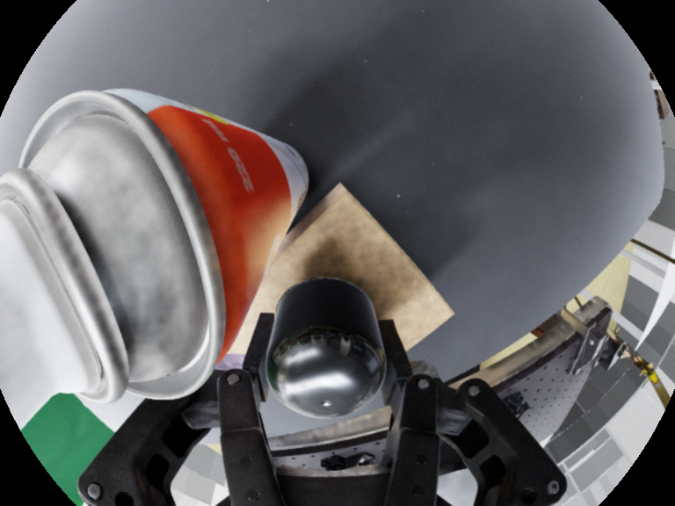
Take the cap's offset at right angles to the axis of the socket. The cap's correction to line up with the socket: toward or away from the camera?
Away
